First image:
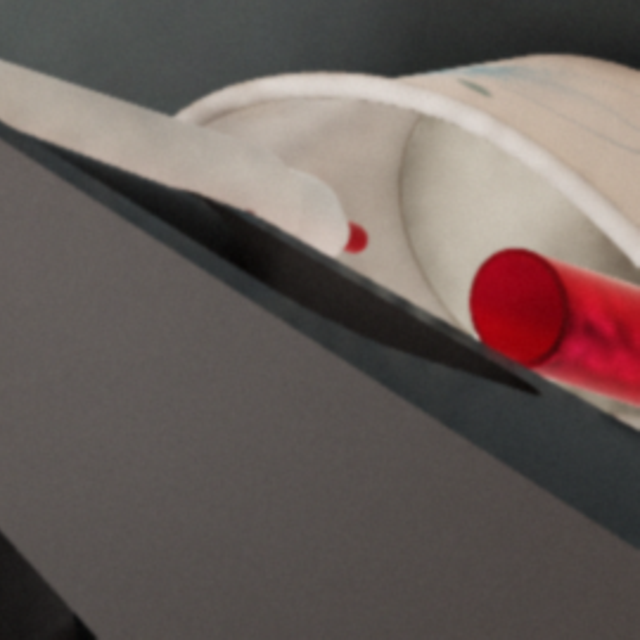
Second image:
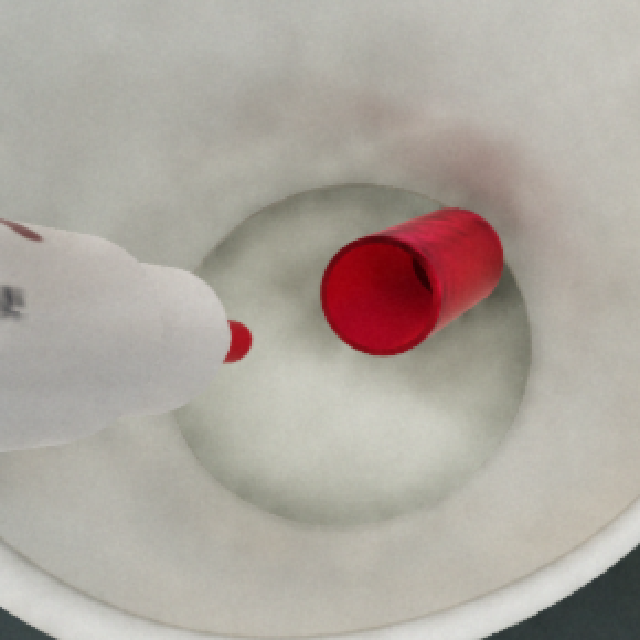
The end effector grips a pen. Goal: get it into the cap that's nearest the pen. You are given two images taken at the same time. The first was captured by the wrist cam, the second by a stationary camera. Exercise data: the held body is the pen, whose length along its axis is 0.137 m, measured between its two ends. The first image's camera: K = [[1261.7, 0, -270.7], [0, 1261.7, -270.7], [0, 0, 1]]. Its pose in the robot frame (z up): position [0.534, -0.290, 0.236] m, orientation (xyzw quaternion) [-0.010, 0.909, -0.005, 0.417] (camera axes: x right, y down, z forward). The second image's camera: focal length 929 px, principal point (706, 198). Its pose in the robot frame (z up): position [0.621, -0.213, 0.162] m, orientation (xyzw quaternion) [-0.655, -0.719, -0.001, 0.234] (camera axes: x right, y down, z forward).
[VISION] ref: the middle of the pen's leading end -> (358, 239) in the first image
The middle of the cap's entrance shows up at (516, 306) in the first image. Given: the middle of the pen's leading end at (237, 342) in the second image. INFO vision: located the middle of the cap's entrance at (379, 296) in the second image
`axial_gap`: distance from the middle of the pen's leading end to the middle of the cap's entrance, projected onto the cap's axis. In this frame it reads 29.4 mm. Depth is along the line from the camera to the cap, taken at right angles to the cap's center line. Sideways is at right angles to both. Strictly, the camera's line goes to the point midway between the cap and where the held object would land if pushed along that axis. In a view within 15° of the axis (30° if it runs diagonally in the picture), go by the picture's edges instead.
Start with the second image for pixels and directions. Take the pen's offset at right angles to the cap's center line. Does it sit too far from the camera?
Yes.
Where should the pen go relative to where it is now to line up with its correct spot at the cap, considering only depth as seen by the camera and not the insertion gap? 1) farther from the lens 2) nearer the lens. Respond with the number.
2
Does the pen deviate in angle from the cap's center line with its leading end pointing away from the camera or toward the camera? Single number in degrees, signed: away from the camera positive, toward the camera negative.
8
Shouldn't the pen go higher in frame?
No
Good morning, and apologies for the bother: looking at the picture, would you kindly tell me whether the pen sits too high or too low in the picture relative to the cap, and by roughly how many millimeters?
Too high, by 2.4 mm
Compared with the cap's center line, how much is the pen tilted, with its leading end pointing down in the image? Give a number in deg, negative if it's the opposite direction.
13
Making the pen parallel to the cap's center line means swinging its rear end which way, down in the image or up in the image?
Down
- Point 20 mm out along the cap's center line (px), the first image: (402, 269)
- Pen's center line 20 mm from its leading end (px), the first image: (266, 211)
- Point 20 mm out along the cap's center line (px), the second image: (304, 335)
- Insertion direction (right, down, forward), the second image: [0.04, -0.10, 0.99]
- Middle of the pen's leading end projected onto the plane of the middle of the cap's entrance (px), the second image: (364, 283)
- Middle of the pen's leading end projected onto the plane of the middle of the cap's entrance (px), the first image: (529, 295)
